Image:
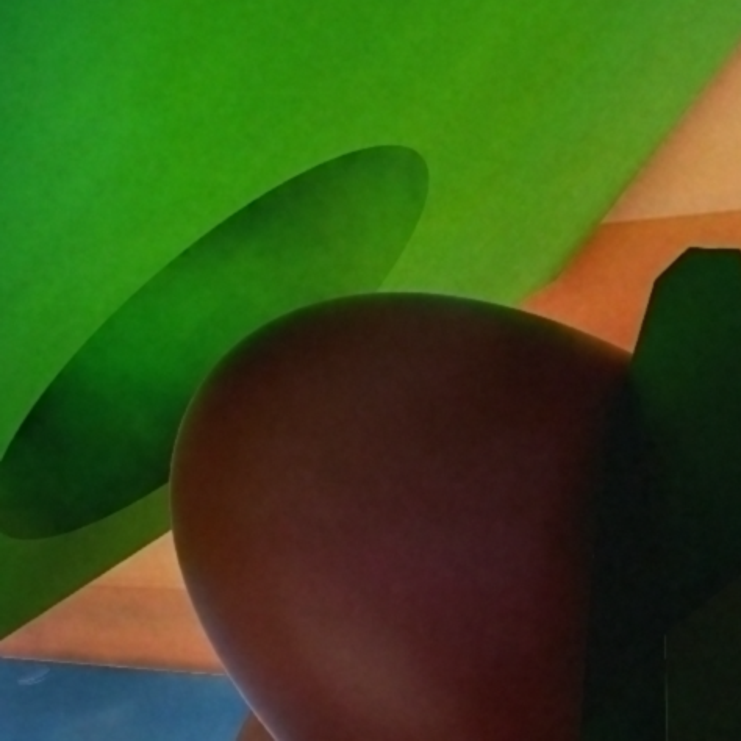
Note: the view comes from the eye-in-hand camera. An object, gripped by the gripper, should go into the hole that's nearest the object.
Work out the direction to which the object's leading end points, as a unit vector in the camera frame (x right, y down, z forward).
[-0.79, -0.58, -0.20]
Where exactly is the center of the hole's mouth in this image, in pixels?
(232, 347)
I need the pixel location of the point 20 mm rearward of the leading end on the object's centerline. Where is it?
(443, 535)
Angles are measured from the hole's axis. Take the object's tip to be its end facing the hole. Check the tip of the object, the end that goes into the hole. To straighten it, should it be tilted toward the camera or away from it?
Away from it
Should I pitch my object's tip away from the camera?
Yes.
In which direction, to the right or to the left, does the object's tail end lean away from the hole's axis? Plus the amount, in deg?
Right, 11°
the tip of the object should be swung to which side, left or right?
right
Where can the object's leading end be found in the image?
(207, 374)
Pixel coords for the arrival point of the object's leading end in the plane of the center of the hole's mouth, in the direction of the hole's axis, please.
(176, 343)
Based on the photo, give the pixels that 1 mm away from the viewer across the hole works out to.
4.0
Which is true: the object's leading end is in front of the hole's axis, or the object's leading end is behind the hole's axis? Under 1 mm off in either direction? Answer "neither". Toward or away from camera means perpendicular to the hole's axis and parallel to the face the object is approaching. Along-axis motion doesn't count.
In front
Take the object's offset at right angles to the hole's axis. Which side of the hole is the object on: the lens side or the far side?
the lens side
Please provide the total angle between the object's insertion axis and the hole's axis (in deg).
19°
